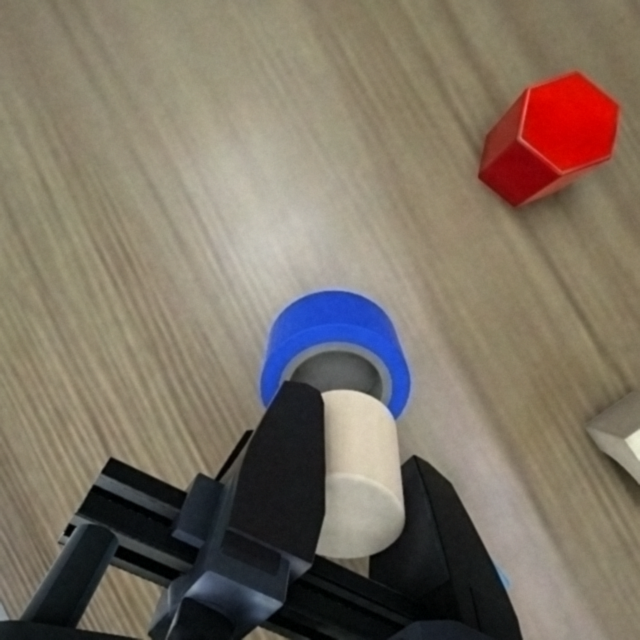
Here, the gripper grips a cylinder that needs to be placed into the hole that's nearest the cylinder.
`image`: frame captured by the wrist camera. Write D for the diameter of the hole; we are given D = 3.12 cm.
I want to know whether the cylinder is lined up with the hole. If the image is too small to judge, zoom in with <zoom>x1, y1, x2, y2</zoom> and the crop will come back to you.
<zoom>210, 290, 520, 600</zoom>
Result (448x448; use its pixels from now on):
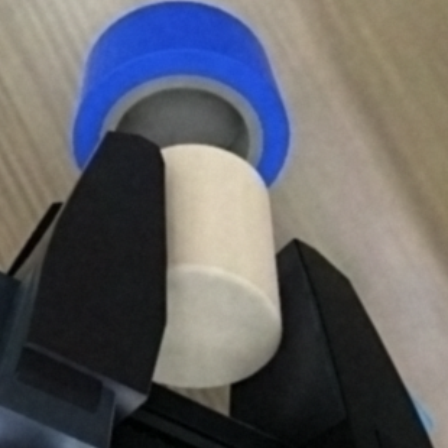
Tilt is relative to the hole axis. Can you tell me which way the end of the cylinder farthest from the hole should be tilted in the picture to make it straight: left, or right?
Right
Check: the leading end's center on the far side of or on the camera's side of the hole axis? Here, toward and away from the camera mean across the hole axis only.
Camera's side
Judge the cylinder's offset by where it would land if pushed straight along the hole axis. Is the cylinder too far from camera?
No
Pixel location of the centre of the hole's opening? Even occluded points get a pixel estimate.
(181, 145)
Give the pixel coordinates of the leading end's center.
(194, 200)
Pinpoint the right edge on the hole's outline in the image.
(249, 140)
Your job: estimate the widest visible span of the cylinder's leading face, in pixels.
148 px
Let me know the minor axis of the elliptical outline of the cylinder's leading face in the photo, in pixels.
111 px
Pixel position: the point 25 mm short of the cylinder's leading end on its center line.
(189, 309)
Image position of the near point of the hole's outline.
(176, 87)
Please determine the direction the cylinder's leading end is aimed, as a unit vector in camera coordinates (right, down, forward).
[0.08, -0.48, 0.87]
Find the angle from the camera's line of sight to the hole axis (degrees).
37°
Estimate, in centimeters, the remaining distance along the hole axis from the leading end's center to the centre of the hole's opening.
2.3 cm
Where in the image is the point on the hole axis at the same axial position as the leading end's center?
(186, 215)
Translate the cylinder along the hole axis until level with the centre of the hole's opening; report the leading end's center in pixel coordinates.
(188, 132)
